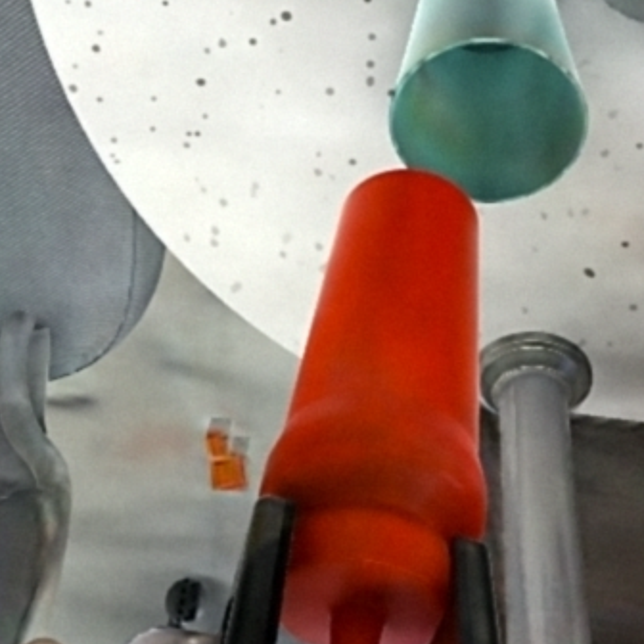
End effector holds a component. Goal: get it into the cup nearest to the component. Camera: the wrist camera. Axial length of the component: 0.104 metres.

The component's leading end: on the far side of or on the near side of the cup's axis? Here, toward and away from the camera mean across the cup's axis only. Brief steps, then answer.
Leading end at (410, 220), cup at (488, 125)
Gap along the axis ≈ 26.3 mm
Pushed straight in, it lands at (416, 151)
Its miss has a component of 29.0 px to the far side
Scale that way ≈ 3.37 px/mm
Offset = 29.0 / 3.37 = 8.6 mm
Answer: Far side
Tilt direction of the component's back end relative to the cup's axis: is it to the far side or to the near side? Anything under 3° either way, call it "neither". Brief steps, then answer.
Leading end at (410, 220)
50 mm back along its center line: (386, 399)
If it were straight, that would be at (394, 397)
The difference has a component of 3.1 px to the far side
At about 3.77 px/mm, that's 3.1 / 3.77 = 0.8 mm
Its back end leans asin(0.8 / 50) = 1° that way, so its leading end points to the near side
Answer: neither
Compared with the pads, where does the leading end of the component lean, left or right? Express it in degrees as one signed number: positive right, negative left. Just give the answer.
0
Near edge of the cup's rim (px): (493, 42)
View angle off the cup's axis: 34°
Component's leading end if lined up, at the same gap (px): (489, 193)
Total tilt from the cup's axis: 2°
